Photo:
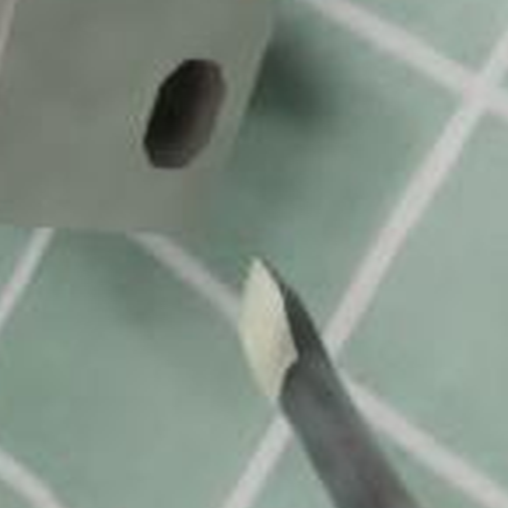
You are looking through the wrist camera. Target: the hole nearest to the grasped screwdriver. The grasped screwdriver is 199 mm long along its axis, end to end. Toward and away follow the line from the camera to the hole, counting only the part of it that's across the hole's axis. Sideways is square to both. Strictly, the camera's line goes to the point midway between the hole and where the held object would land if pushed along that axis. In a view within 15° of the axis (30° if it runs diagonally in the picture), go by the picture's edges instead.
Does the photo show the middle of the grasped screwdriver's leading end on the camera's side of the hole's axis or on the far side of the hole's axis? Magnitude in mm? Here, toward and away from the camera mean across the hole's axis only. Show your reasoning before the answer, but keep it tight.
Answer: Leading end at [248, 289], hole at [184, 115]
Gap along the axis ≈ 20.7 mm
Pushed straight in, it lands at [168, 189]
Its miss has a component of 46.4 px away from the camera
Scale that way ≈ 7.16 px/mm
Offset = 46.4 / 7.16 = 6.5 mm
Final answer: far side, 6.5 mm
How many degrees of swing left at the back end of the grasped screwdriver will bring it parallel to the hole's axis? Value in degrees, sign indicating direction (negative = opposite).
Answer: -2
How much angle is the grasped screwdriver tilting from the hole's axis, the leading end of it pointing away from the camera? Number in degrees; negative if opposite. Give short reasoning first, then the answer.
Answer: Leading end at [248, 289]
30 mm back along its center line: [318, 408]
If it were straight, that would be at [395, 473]
The difference has a component of 80.6 px towards the camera
At about 7.41 px/mm, that's 80.6 / 7.41 = 10.9 mm
Its back end leans asin(10.9 / 30) = 21° that way, so its leading end points away from the camera
Final answer: +21
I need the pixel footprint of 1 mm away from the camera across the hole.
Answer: 7.4
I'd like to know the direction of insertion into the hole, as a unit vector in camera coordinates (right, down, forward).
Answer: [-0.40, -0.56, 0.72]
